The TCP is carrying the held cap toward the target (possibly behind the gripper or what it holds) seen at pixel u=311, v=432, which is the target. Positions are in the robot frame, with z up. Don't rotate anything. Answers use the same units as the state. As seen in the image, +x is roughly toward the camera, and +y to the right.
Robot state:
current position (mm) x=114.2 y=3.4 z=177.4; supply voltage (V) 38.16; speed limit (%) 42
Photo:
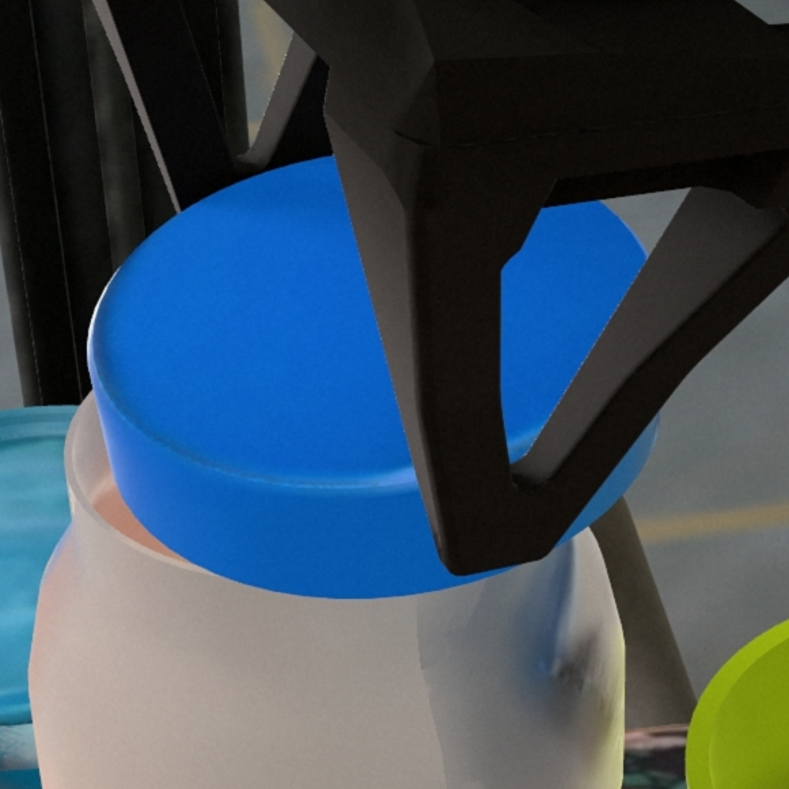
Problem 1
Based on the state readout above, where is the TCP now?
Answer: x=114.2 y=3.4 z=177.4
